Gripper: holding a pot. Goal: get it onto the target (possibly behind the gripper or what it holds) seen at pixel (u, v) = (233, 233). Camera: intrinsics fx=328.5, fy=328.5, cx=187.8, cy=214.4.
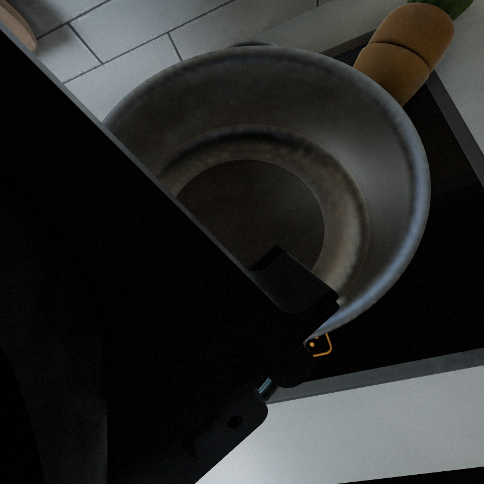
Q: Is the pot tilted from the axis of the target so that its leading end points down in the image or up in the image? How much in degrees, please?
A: Down, 13 deg
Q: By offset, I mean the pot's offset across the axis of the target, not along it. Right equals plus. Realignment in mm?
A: -11.8 mm
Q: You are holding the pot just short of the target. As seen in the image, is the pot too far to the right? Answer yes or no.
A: Yes
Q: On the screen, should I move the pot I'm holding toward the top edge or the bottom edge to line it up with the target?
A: top
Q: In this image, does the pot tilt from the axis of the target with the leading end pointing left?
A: Yes
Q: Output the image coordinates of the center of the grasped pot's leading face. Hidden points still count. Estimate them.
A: (241, 224)
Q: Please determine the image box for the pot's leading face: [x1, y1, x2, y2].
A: [149, 146, 345, 324]
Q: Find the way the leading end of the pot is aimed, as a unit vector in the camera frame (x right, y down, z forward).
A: [0.21, 0.43, 0.88]
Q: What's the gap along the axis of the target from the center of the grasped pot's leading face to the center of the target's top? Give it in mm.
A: Unclear from nearly end-on: roughly 36 to 58 mm. A look from the side would help.
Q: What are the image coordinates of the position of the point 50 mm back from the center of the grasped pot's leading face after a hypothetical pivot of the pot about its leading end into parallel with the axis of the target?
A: (218, 199)
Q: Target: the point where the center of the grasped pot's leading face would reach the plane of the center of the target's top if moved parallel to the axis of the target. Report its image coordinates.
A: (252, 237)
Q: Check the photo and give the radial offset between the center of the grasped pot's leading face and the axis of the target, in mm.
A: 12.3 mm
